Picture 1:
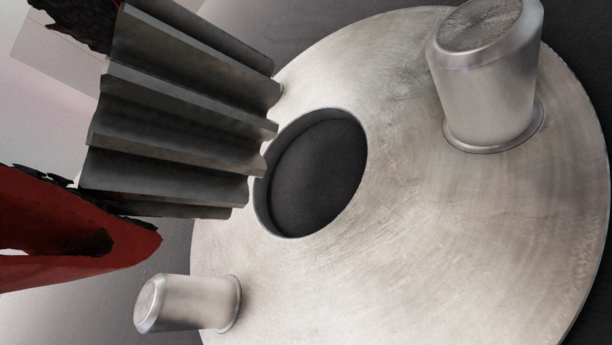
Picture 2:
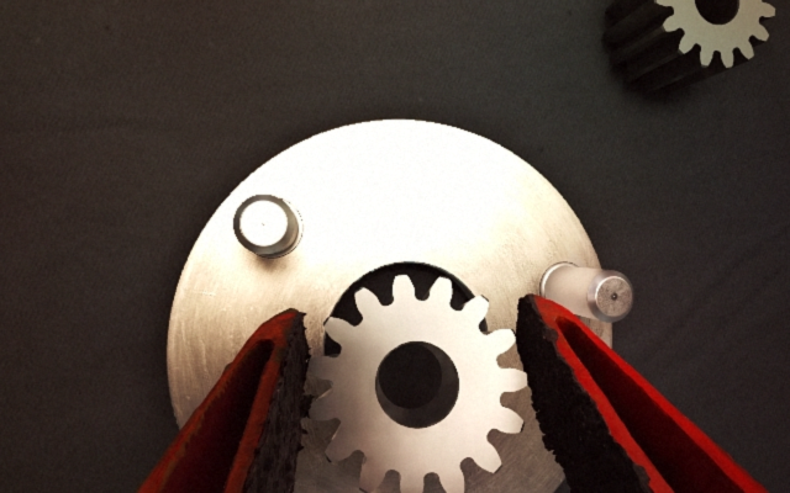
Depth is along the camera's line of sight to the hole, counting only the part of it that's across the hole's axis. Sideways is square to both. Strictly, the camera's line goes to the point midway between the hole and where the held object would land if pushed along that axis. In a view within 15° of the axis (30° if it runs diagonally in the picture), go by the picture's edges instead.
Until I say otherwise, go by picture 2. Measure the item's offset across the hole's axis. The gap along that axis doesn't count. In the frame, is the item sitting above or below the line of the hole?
Below

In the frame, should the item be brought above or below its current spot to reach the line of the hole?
Above

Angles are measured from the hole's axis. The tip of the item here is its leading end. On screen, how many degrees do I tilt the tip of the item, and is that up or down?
12.1°, up

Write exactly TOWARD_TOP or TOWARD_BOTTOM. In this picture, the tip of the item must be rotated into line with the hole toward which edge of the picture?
TOWARD_TOP

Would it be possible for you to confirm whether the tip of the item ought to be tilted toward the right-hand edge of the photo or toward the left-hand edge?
It ought to be tilted toward the left-hand edge.

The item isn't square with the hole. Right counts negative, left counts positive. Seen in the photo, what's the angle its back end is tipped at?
8.9°

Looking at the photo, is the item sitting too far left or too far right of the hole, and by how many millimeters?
Too far left, 5.9 mm

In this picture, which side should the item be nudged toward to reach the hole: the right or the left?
It should be nudged toward the right.
